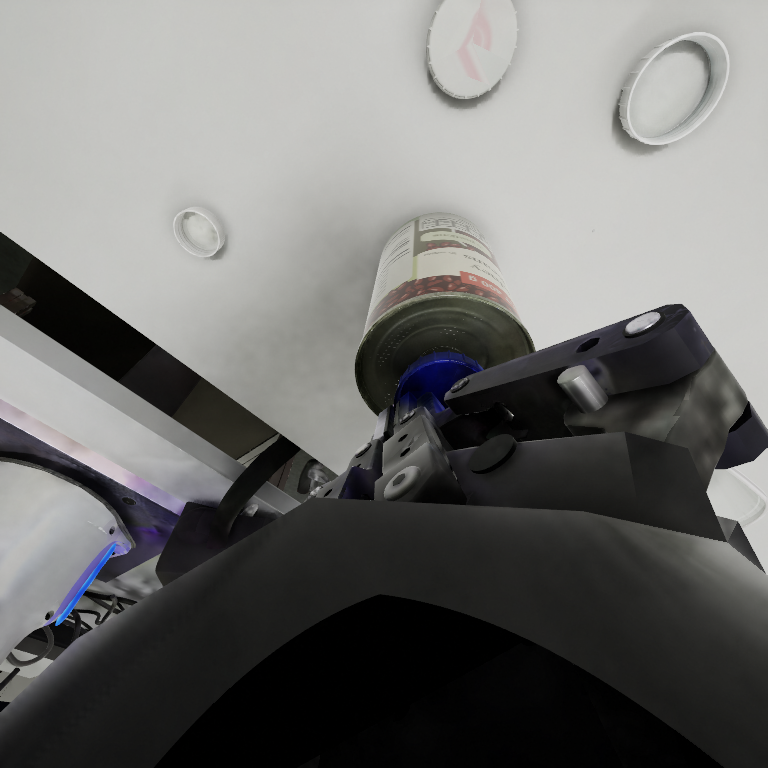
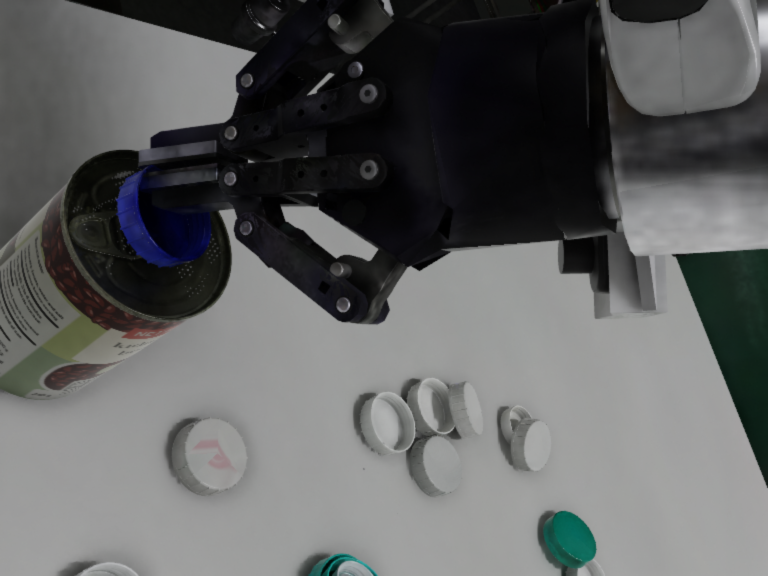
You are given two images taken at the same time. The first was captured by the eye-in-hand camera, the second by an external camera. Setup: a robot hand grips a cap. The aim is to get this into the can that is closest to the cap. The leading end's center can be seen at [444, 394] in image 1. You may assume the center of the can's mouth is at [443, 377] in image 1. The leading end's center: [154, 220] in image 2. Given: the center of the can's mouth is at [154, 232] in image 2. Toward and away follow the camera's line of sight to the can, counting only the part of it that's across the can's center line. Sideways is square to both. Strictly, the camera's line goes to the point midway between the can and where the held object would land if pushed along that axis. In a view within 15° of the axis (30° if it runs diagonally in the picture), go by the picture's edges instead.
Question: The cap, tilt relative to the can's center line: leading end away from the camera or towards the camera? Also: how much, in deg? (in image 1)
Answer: away, 14°
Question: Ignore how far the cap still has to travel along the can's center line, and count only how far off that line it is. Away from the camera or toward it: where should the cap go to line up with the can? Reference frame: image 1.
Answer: Toward it
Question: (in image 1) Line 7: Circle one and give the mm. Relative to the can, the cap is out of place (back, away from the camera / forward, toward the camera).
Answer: Back, away from the camera, 4 mm
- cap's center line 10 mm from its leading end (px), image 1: [444, 406]
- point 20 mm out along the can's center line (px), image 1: [445, 410]
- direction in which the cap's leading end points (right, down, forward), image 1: [0.11, -0.42, 0.90]
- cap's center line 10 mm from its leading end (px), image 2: [172, 213]
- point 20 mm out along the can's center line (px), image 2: [180, 211]
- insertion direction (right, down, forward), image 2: [-0.69, 0.37, 0.62]
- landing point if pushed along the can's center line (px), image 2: [145, 227]
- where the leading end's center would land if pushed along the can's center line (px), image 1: [443, 384]
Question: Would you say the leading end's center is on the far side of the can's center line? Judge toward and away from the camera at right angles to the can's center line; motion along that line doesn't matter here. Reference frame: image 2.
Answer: no
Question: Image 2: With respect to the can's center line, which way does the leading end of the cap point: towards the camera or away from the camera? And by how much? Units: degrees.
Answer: towards, 6°
